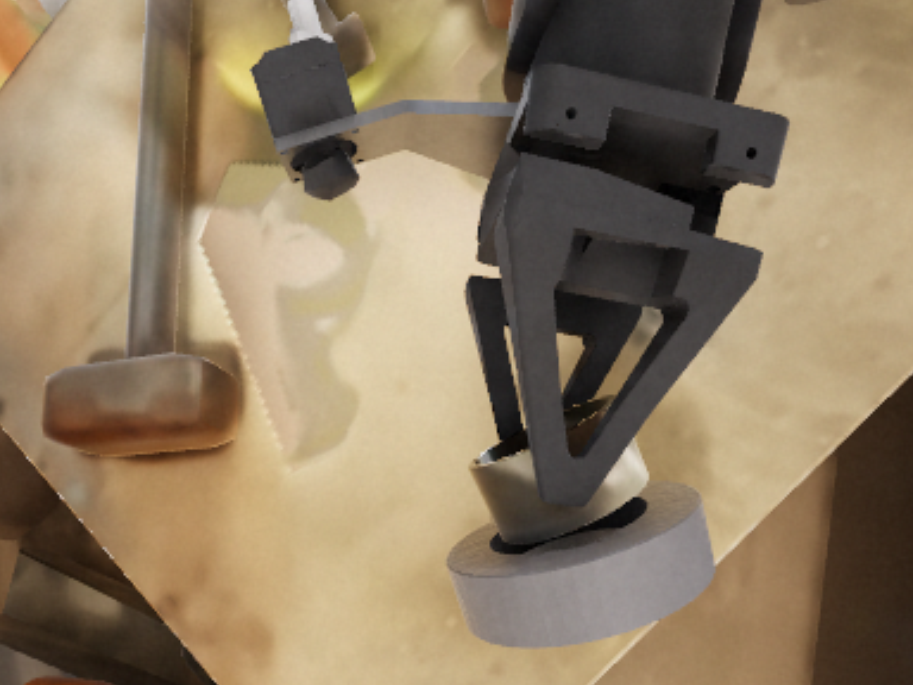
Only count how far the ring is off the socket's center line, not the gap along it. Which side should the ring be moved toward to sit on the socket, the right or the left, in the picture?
left
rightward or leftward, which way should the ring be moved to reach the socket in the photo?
leftward
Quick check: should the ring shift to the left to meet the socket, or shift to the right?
It should shift to the left.
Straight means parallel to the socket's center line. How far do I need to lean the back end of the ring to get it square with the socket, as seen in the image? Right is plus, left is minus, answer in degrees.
9°
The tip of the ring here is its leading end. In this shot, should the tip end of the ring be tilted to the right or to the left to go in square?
It should be tilted to the left.
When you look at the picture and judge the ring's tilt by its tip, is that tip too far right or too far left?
The tip is too far right.
